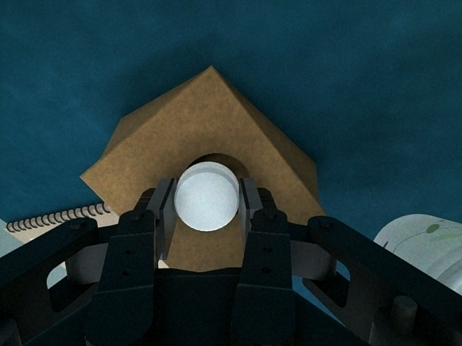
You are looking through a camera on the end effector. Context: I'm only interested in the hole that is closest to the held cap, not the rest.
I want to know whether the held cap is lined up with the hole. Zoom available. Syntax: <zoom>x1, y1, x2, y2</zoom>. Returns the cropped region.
<zoom>150, 120, 310, 280</zoom>
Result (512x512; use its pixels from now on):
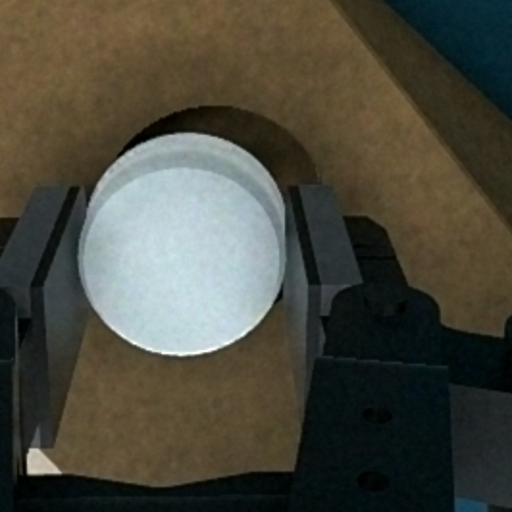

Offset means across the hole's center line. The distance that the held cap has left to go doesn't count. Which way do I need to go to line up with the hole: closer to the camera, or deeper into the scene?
Closer to the camera.

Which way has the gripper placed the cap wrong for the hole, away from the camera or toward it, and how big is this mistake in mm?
Away from the camera, 1 mm.

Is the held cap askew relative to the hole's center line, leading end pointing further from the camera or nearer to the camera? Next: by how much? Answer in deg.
further, 1 degree

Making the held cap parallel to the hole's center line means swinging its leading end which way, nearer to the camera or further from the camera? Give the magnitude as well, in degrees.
nearer, 1 degree
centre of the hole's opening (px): (213, 216)
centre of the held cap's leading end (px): (187, 228)
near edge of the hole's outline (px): (212, 104)
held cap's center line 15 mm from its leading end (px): (184, 259)
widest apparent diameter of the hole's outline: 228 px
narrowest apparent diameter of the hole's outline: 215 px
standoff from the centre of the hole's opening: 2 mm
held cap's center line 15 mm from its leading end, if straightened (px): (186, 260)
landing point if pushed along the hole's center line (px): (187, 225)
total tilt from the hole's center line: 1 degree
